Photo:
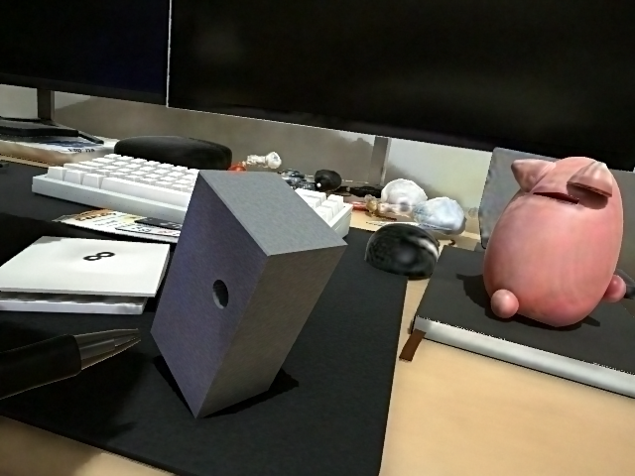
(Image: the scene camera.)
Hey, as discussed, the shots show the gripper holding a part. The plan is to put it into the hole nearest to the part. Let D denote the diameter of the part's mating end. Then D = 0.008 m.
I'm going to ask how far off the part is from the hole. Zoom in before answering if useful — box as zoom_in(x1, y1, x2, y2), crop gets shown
zoom_in(0, 186, 290, 476)
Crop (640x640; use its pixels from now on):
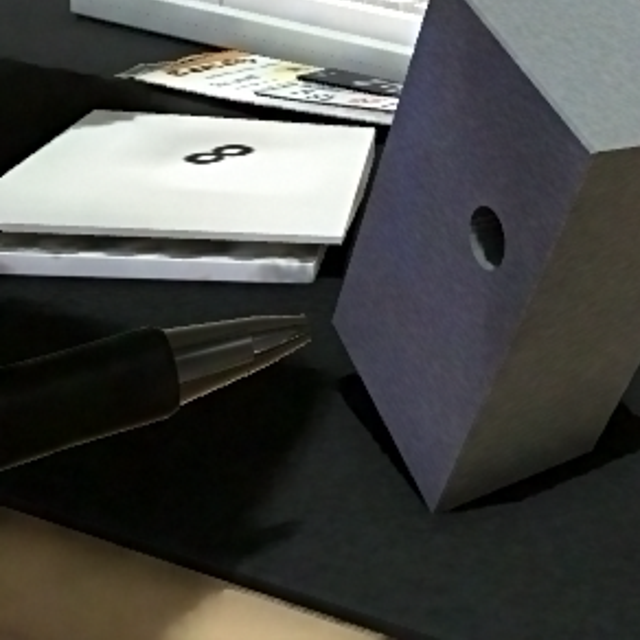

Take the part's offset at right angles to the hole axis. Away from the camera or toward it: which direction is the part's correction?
Toward the camera.

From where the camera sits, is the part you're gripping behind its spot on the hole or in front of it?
Behind

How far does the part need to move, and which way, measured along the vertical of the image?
7 mm toward the top

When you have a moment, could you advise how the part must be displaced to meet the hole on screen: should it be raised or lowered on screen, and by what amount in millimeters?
Raised, 7 mm

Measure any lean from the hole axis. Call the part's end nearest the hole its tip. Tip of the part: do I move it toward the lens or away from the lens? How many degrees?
Away from the lens, 3°

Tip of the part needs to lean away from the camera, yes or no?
Yes

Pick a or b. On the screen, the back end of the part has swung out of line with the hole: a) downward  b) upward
a

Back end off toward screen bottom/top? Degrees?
Toward screen bottom, 3°
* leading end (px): [306, 328]
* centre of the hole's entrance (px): [486, 238]
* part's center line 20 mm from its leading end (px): [139, 376]
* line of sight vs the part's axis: 72°
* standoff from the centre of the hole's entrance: 25 mm
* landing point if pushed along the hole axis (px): [470, 289]
